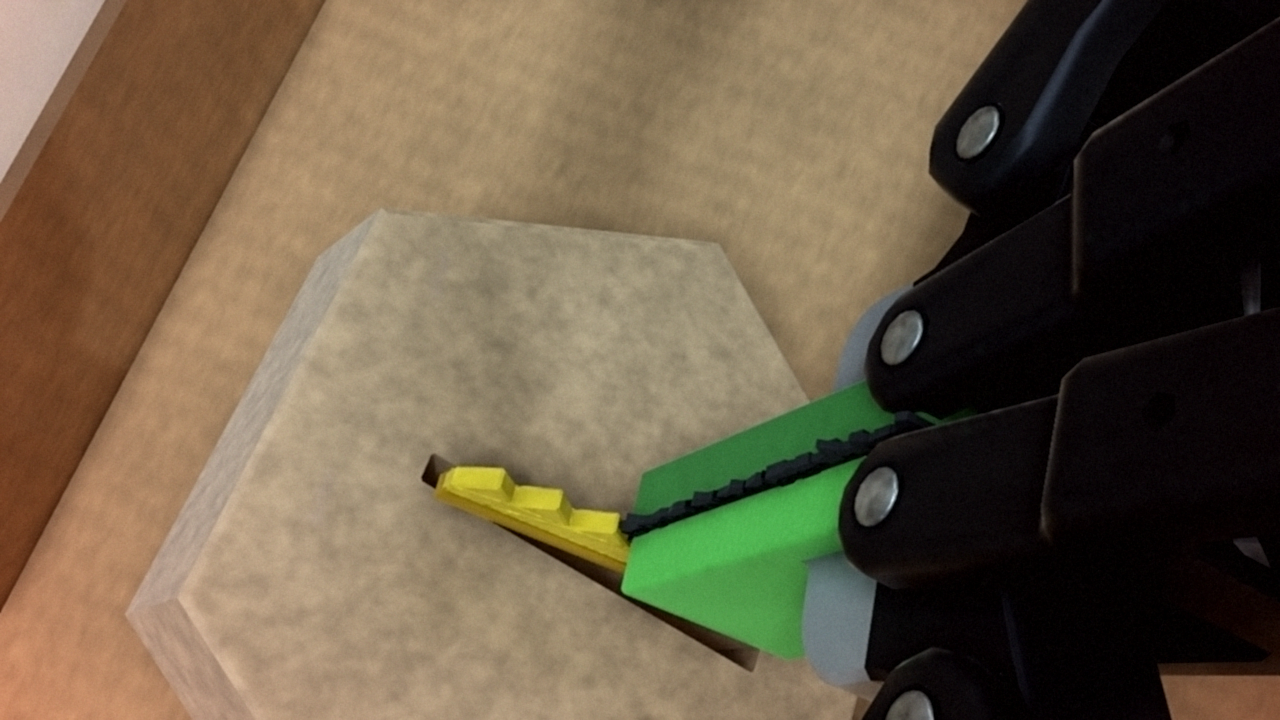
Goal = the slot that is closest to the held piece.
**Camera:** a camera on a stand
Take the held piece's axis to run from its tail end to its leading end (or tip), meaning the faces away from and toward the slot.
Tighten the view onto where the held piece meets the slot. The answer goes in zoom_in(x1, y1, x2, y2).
zoom_in(180, 20, 880, 720)
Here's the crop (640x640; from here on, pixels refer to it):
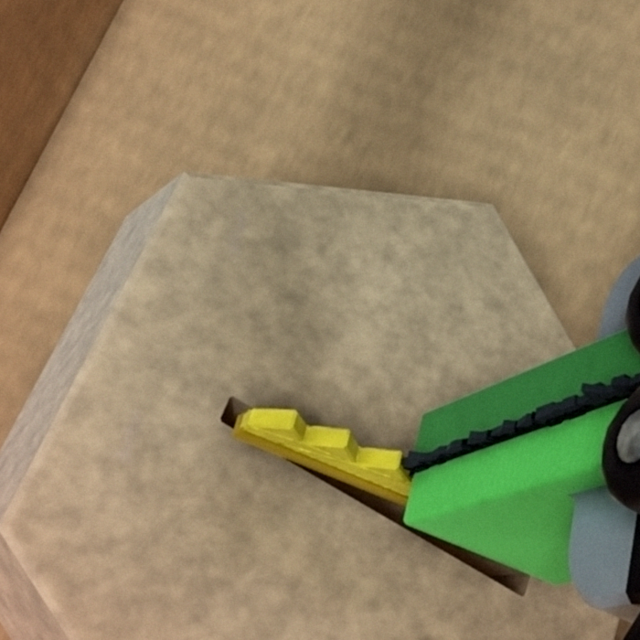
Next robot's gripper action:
Swing the held piece's tail end 4° toward the bottom of the picture and 3° to the far side, pivoting on its leading end. Turn it 6° clockwise, as seen from its tail end. Then slide it straight in.
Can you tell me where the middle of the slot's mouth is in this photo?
[385, 502]
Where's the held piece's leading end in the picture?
[411, 498]
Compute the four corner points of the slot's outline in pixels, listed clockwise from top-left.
[230, 394], [531, 573], [523, 597], [219, 420]
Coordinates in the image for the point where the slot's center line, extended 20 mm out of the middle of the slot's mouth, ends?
[478, 482]
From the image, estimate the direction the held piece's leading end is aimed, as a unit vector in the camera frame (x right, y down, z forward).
[-0.51, 0.29, 0.81]
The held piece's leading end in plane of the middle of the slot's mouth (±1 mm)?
No
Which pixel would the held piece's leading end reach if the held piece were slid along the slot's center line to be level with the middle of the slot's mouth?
[383, 504]
